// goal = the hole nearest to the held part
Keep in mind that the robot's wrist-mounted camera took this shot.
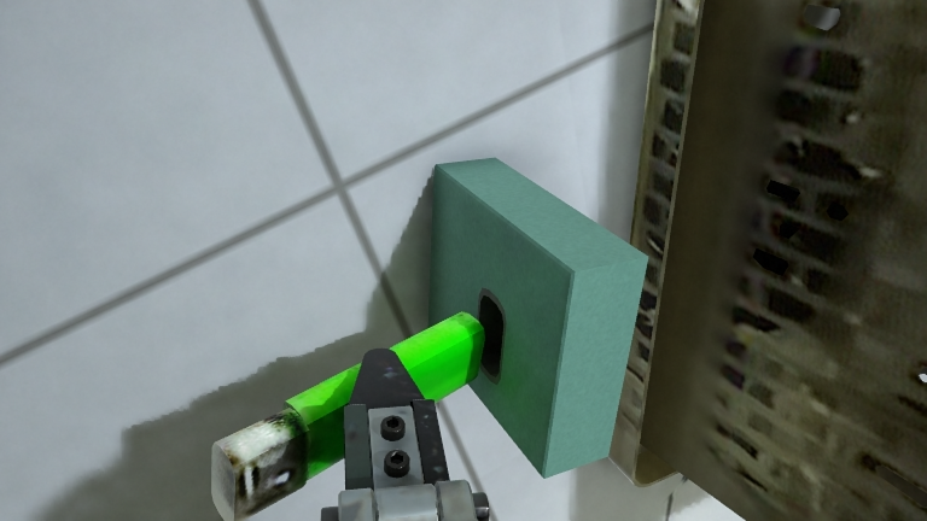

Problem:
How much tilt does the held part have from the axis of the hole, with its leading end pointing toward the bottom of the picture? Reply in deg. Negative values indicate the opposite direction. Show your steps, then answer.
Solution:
Leading end at [467, 346]
50 mm back along its center line: [330, 418]
If it were straight, that would be at [306, 385]
The difference has a component of 36.3 px toward the bottom of the picture
At about 3.77 px/mm, that's 36.3 / 3.77 = 9.6 mm
Its rear end leans asin(9.6 / 50) = 11° that way, so its leading end points toward the top of the picture
=> -11
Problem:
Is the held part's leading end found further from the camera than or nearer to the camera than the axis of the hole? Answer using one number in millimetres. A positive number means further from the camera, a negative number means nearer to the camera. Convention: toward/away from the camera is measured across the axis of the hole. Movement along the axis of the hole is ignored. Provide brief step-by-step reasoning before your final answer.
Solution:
Leading end at [467, 346], hole at [489, 336]
Gap along the axis ≈ 5.6 mm
Pushed straight in, it lands at [483, 342]
Its miss has a component of 7.1 px further from the camera
Scale that way ≈ 1.42 px/mm
Offset = 7.1 / 1.42 = 5.0 mm
=> 5.0
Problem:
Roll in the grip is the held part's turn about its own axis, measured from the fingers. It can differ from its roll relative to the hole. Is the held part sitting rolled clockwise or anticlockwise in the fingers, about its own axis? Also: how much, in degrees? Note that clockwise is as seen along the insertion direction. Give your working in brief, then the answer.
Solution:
Across its leading end, its midline runs from [454, 335] to [481, 357]
Square in the fingers, that would run from [454, 337] to [481, 355]
So it's rolled about 6° clockwise
=> Clockwise, 6 degrees
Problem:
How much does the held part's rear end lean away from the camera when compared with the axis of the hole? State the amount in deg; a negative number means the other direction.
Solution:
-13
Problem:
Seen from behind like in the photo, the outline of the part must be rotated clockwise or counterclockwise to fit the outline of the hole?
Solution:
counterclockwise
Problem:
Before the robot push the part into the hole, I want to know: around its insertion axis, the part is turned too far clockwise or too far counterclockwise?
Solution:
Too far clockwise
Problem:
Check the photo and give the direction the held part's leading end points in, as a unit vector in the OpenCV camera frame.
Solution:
[0.72, -0.30, 0.62]
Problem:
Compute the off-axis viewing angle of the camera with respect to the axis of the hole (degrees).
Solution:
64 degrees
